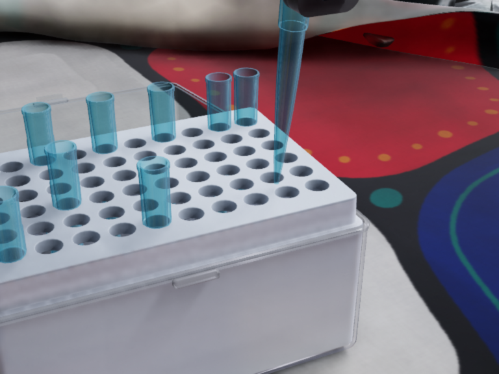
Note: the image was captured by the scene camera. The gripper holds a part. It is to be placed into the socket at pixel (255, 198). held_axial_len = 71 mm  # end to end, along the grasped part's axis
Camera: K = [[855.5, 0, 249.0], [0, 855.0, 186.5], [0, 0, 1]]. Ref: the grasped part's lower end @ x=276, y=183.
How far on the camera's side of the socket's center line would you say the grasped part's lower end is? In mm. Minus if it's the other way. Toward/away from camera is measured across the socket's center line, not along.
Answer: -7.3

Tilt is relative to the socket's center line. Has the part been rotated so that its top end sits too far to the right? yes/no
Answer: yes

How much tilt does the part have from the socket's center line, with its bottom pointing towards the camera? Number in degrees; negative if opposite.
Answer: -5

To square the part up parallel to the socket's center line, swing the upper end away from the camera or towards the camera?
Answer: Away
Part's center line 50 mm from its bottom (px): x=292, y=32
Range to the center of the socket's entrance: 26.0 cm
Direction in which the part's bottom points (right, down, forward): [-0.07, 0.83, 0.55]
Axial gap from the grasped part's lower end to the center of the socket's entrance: 1.6 mm
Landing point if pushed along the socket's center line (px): x=276, y=187
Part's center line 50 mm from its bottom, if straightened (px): x=278, y=27
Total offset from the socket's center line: 9.6 mm
